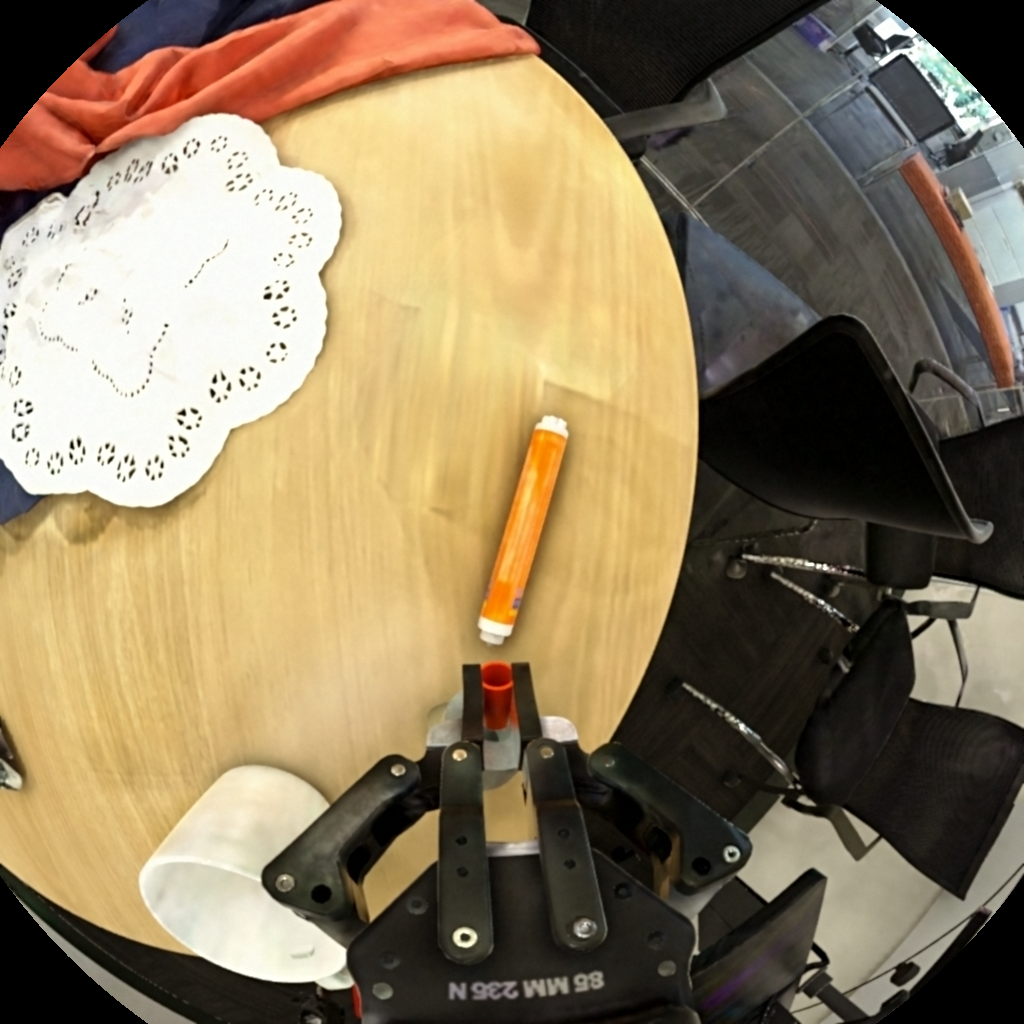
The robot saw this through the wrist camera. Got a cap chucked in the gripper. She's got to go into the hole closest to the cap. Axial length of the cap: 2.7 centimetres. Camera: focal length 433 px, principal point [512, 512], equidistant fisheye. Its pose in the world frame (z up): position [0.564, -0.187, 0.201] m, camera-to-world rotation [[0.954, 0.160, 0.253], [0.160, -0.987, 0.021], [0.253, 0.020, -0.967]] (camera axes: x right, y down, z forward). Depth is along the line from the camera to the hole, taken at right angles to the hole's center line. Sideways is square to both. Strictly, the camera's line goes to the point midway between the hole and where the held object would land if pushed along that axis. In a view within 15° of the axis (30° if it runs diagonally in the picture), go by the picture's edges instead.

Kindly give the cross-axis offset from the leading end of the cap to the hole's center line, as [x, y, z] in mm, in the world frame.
[-0.1, -0.3, 0.4]
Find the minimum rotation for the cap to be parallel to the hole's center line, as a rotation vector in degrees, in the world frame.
[12, 8, -13]
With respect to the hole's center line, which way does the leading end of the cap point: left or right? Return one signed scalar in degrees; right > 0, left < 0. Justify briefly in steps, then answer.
Leading end at [496, 721]
20 mm back along its center line: [496, 688]
If it were straight, that would be at [512, 697]
The difference has a component of 17.7 px left
At about 2.65 px/mm, that's 17.7 / 2.65 = 6.7 mm
Its rear end leans asin(6.7 / 20) = 20° that way, so its leading end points right
Final answer: 20
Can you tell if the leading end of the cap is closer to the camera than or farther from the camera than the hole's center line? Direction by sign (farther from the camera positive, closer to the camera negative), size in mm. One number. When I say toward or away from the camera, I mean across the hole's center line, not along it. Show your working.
Leading end at [496, 721], hole at [493, 725]
Gap along the axis ≈ 3.2 mm
Pushed straight in, it lands at [493, 724]
Its miss has a component of 0.9 px farther from the camera
Scale that way ≈ 1.99 px/mm
Offset = 0.9 / 1.99 = 0.5 mm
Final answer: 0.5
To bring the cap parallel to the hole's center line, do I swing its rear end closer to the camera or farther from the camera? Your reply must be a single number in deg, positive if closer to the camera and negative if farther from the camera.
1
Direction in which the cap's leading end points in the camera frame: [-0.03, 0.92, 0.40]
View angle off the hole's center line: 33°
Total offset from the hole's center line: 0.5 mm
